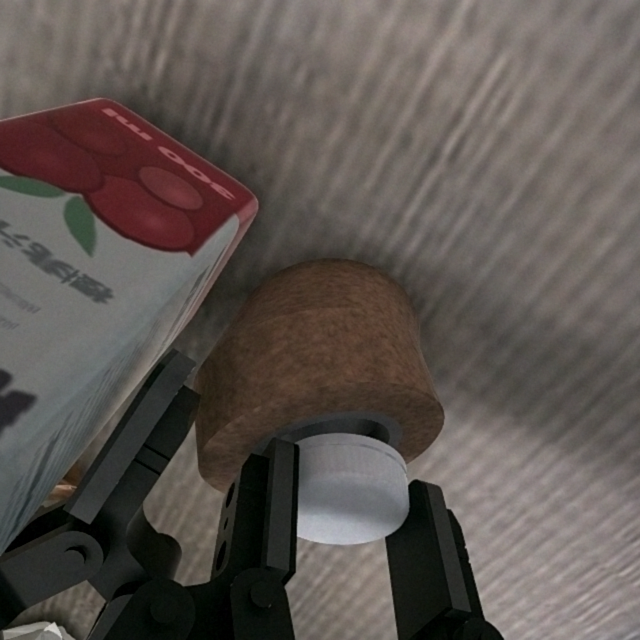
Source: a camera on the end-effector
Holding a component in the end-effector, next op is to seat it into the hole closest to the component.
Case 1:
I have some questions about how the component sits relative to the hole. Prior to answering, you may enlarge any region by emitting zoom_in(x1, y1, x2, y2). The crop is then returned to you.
zoom_in(180, 370, 420, 610)
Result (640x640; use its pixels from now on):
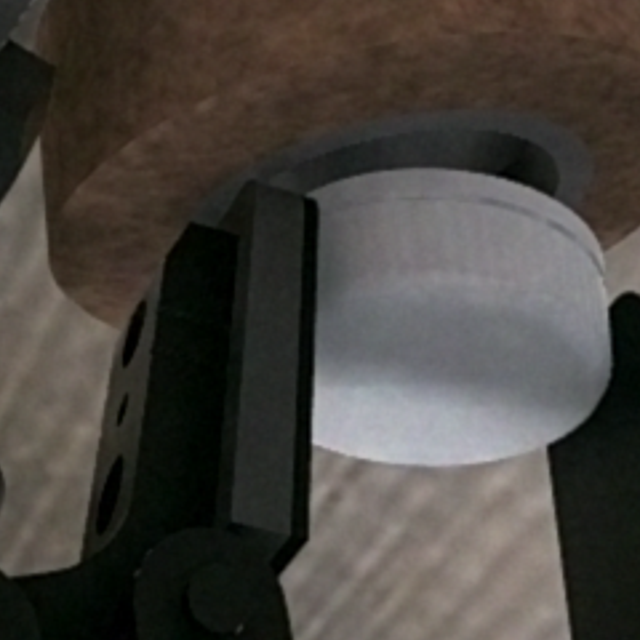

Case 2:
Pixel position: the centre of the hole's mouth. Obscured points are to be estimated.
(386, 218)

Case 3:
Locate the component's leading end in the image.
(425, 267)

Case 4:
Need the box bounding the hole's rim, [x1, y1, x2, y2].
[211, 129, 559, 294]

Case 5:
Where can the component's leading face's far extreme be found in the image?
(438, 356)

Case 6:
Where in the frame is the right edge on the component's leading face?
(603, 258)

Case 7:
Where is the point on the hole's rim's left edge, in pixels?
(212, 260)

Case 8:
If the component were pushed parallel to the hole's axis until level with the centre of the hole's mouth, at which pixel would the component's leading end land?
(411, 209)

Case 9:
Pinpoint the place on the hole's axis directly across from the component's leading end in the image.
(399, 276)

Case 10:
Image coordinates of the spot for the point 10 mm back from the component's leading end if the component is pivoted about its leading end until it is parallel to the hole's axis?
(446, 356)

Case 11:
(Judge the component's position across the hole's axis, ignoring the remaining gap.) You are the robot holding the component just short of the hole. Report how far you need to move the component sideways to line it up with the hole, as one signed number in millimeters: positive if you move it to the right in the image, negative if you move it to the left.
-2.9 mm

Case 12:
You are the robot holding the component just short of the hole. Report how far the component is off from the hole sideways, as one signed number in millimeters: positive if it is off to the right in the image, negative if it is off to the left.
+2.9 mm

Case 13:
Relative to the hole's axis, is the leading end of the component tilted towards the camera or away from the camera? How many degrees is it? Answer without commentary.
Away, 11.2°

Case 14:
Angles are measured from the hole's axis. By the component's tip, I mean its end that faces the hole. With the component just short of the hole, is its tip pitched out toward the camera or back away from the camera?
Back away from the camera

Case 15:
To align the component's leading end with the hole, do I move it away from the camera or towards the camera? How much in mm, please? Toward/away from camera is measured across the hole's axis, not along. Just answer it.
Away, 0.8 mm

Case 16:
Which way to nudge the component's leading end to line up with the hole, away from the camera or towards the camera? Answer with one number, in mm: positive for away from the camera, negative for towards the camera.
0.8

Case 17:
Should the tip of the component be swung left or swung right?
It should be swung left.
